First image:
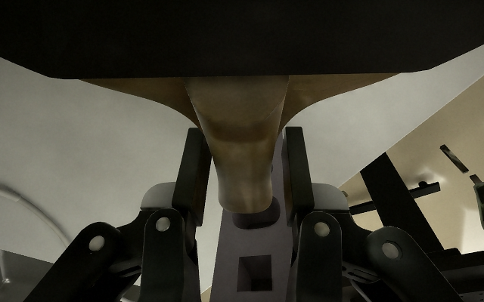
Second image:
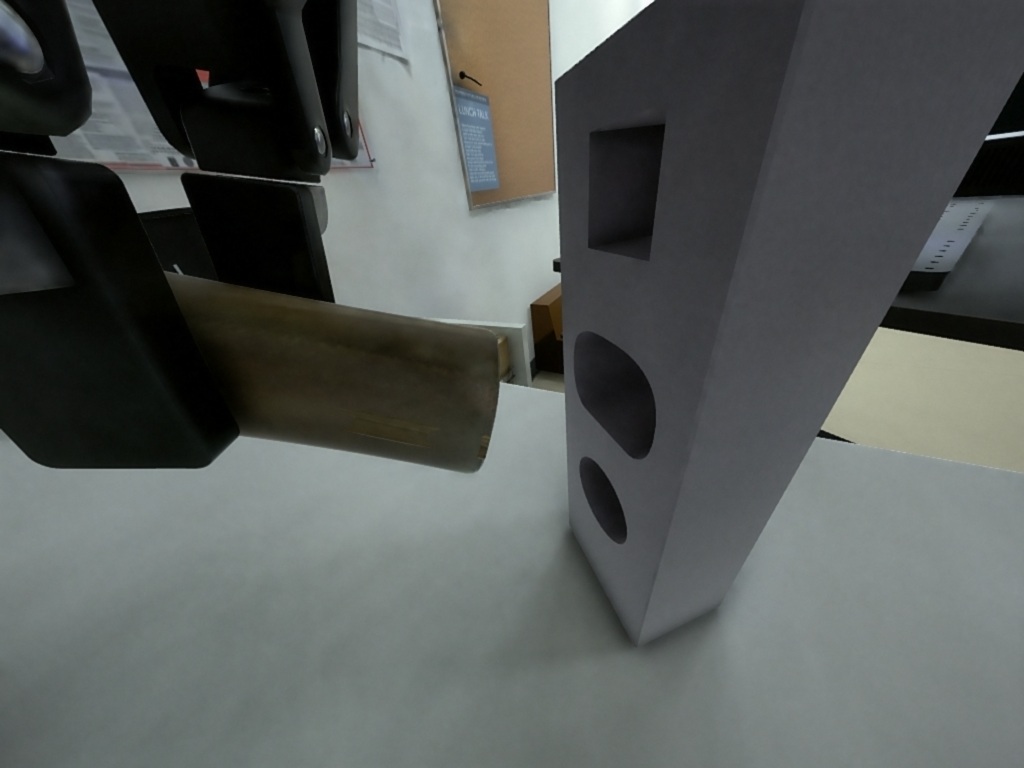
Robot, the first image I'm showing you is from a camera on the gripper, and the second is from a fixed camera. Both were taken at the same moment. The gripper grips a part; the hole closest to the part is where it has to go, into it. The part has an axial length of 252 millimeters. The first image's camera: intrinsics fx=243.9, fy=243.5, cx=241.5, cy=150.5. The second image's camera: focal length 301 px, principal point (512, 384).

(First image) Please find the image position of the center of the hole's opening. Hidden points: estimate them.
(255, 211)
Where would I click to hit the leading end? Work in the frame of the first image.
(245, 193)
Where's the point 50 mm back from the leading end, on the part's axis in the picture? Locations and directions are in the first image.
(242, 154)
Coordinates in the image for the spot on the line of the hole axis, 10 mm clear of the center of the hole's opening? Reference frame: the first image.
(252, 202)
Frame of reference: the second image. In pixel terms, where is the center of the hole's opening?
(606, 391)
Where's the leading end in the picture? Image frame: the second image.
(489, 397)
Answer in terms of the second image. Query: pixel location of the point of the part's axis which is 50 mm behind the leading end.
(236, 358)
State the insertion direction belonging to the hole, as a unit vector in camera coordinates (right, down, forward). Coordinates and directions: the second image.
[0.94, -0.26, 0.20]
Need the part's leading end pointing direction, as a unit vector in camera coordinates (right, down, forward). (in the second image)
[0.97, 0.16, 0.17]
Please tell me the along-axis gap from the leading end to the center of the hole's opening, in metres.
0.0299 m
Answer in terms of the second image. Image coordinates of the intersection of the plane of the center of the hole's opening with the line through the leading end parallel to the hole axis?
(607, 364)
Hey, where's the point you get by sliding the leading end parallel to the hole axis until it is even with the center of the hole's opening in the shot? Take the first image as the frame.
(256, 220)
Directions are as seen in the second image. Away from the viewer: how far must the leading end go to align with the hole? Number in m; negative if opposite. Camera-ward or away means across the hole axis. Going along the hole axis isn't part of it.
0.0046
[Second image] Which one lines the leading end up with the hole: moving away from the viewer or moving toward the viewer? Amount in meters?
Away, 0.0046 m
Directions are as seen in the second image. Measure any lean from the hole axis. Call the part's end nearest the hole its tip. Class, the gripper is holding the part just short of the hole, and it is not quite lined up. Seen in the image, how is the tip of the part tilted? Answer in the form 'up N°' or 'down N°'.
down 25°
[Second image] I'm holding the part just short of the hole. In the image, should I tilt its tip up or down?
Up
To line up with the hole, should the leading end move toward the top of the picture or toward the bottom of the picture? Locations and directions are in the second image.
Down
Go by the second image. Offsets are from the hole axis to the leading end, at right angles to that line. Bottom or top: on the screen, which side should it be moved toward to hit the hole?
bottom
